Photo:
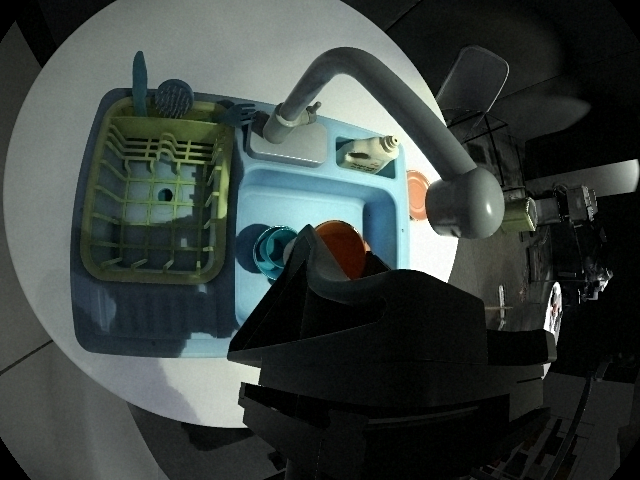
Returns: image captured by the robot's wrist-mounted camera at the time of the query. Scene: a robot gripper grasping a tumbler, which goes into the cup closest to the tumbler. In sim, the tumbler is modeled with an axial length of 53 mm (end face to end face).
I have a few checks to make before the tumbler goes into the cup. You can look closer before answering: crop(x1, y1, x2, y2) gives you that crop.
crop(210, 170, 370, 330)
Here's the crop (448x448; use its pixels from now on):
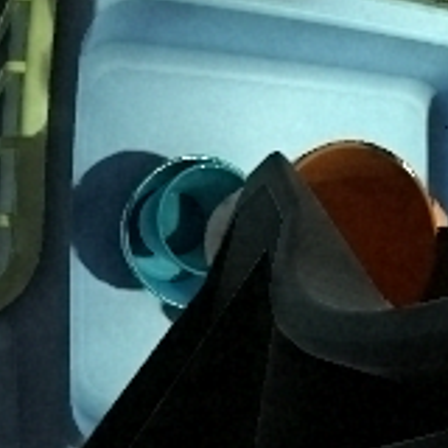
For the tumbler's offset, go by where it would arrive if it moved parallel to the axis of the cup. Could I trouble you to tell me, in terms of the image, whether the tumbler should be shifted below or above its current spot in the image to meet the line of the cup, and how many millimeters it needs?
Above, 8.3 mm
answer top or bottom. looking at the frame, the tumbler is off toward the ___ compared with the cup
bottom
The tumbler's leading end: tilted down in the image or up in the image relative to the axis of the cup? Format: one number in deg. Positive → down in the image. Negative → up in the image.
+1
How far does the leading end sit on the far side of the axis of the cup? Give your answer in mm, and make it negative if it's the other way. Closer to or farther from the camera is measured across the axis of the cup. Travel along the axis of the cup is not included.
-10.9
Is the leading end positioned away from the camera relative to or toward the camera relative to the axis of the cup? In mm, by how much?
10.9 mm toward
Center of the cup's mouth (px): (211, 219)
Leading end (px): (257, 244)
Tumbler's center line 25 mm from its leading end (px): (298, 242)
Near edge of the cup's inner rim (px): (160, 222)
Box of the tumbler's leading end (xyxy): [203, 187, 307, 300]
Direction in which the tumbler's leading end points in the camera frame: [-0.45, 0.07, 0.89]
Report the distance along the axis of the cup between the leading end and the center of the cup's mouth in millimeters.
Hard to tell from this far: about 62 to 89 mm. A closer look would settle it.
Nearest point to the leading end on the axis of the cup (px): (292, 211)
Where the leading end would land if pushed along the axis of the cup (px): (184, 244)
